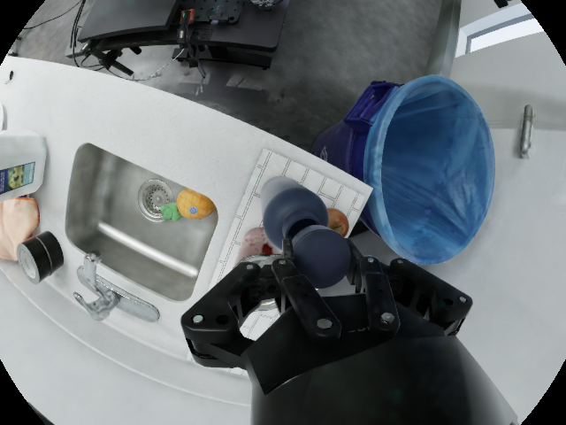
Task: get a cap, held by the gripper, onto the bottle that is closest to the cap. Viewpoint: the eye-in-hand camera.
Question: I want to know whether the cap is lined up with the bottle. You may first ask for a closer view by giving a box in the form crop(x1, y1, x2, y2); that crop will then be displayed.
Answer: crop(260, 190, 360, 290)
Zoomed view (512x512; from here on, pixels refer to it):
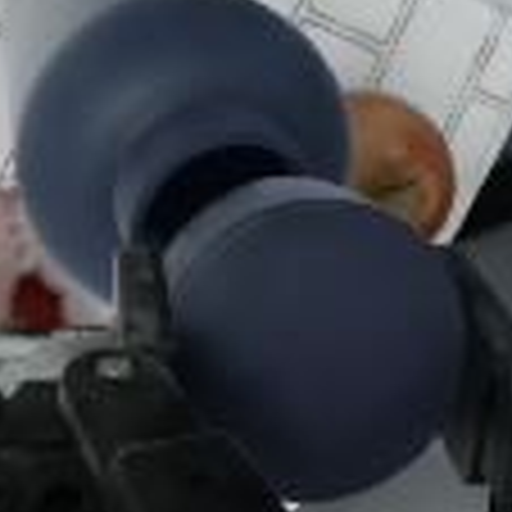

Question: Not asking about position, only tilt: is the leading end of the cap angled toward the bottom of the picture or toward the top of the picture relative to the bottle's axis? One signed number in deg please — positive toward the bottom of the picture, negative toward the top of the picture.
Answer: 11

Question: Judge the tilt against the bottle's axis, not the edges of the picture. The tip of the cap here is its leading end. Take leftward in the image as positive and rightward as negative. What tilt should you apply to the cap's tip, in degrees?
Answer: 6°

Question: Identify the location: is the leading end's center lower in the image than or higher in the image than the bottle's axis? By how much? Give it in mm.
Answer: 5.1 mm lower

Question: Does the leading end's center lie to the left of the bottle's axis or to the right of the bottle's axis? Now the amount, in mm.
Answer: 3.8 mm right

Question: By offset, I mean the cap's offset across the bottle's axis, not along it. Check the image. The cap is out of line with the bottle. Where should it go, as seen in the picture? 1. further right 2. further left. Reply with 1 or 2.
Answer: 2

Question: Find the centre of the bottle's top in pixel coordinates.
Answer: (234, 235)

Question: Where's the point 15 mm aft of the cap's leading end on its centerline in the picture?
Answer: (302, 334)

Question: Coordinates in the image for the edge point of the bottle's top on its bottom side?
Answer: (230, 332)

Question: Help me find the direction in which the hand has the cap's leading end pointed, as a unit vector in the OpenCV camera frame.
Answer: [-0.01, -0.05, 1.00]

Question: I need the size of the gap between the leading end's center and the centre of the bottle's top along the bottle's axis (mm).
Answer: 21.2

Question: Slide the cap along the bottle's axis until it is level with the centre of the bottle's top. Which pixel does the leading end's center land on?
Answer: (255, 261)
